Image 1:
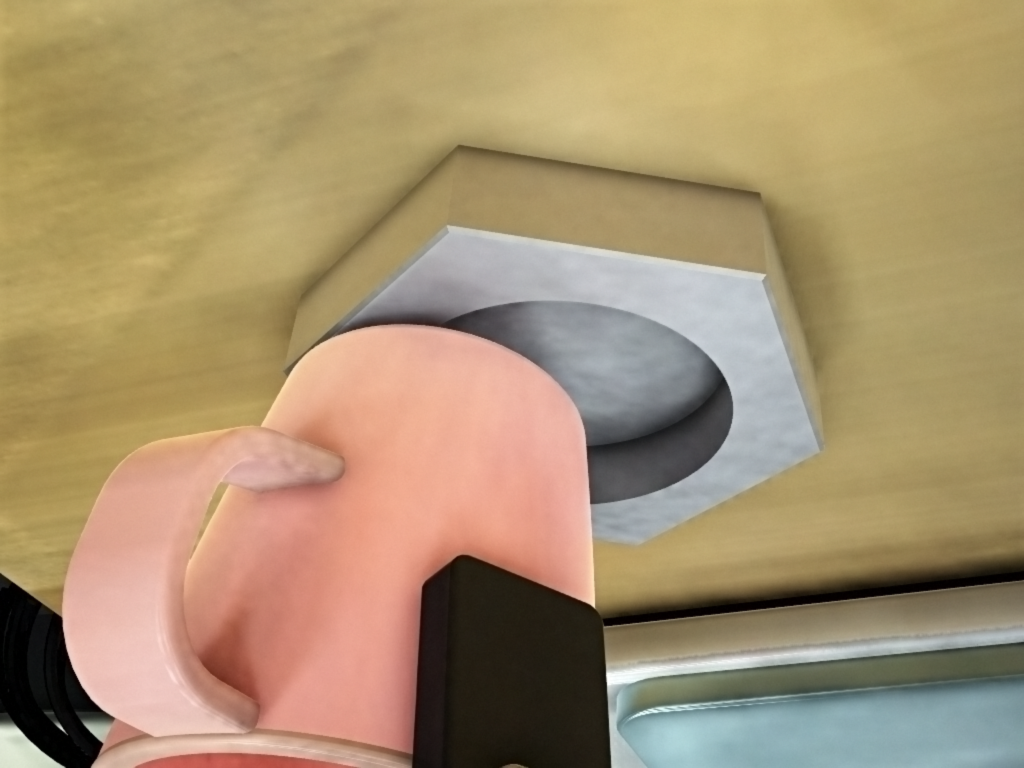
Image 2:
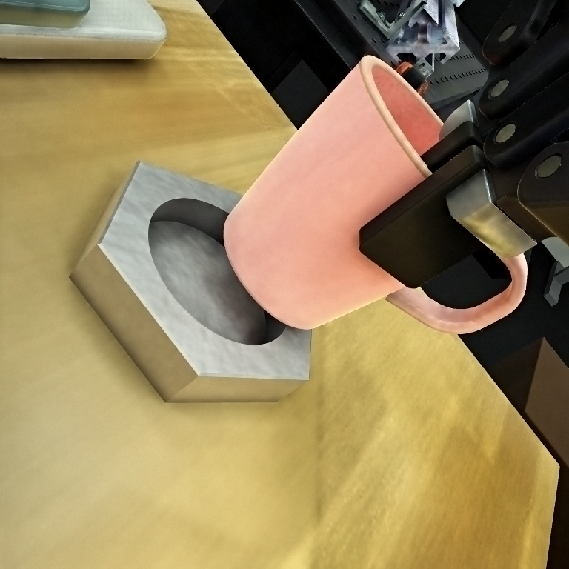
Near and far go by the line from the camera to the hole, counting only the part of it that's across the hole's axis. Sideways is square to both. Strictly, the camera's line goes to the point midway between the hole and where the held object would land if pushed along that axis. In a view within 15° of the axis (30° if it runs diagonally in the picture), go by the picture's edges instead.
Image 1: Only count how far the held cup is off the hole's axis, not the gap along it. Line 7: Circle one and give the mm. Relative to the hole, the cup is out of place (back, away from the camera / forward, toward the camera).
Forward, toward the camera, 1.3 mm
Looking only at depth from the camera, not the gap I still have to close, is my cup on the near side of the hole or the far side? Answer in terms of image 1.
It's on the near side.
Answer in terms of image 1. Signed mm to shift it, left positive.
-19.2 mm
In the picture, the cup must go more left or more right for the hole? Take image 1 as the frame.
More right
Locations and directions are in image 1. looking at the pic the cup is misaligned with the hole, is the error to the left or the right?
to the left
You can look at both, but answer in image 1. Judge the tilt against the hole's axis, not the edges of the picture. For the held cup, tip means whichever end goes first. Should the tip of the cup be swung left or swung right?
It should be swung left.
